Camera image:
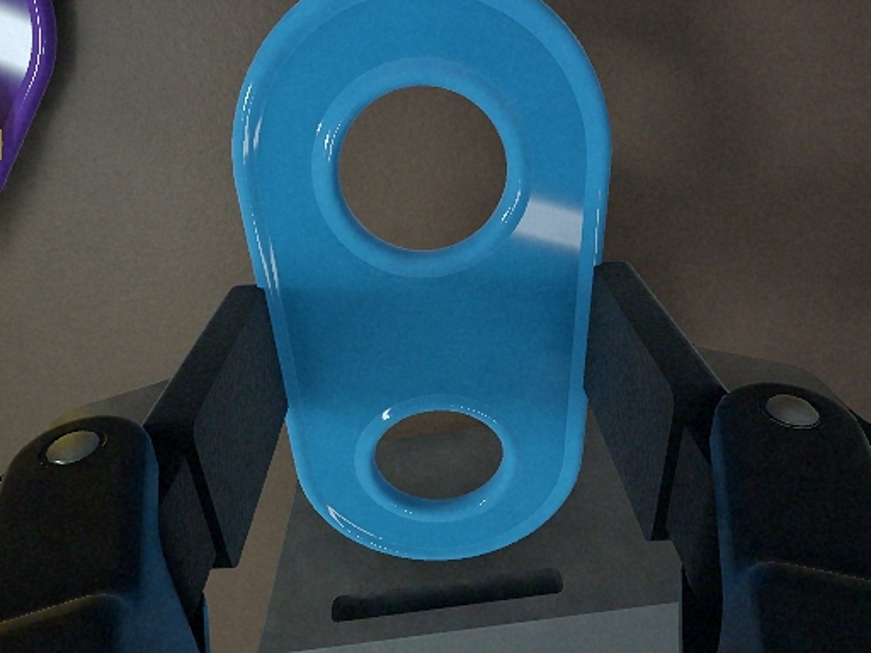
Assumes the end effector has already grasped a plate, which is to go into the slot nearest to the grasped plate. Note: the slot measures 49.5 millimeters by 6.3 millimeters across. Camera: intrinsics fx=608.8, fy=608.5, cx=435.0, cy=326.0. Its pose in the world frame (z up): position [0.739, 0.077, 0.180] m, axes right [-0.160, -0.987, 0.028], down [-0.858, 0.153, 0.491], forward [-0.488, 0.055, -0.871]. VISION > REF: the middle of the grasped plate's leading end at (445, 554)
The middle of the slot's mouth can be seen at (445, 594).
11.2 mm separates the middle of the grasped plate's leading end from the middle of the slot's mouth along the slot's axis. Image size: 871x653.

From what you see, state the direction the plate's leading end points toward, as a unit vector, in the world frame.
[-0.99, 0.11, -0.01]
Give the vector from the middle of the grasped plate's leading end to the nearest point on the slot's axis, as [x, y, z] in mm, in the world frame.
[0.0, 1.7, 0.8]
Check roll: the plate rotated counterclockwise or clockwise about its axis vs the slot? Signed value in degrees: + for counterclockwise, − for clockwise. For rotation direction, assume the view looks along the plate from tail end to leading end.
0
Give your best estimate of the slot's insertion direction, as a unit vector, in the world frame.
[-1.00, 0.00, 0.00]
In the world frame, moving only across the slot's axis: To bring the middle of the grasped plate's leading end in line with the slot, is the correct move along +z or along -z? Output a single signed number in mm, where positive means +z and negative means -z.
0.8
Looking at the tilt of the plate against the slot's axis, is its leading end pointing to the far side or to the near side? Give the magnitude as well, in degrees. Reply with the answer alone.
1° to the far side
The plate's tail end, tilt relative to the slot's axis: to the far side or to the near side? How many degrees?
1° to the near side
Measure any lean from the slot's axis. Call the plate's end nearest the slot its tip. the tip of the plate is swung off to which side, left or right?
left
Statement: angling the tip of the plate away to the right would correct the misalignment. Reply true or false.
true
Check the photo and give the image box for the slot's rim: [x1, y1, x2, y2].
[329, 566, 565, 623]
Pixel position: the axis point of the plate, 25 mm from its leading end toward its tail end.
(439, 461)
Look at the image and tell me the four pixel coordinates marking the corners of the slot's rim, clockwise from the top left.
(332, 596), (559, 566), (565, 592), (329, 623)
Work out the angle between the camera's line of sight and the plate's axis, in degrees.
39
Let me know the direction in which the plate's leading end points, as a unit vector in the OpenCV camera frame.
[0.05, 0.86, 0.50]
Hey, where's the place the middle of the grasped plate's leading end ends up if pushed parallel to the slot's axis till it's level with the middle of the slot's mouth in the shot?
(453, 590)
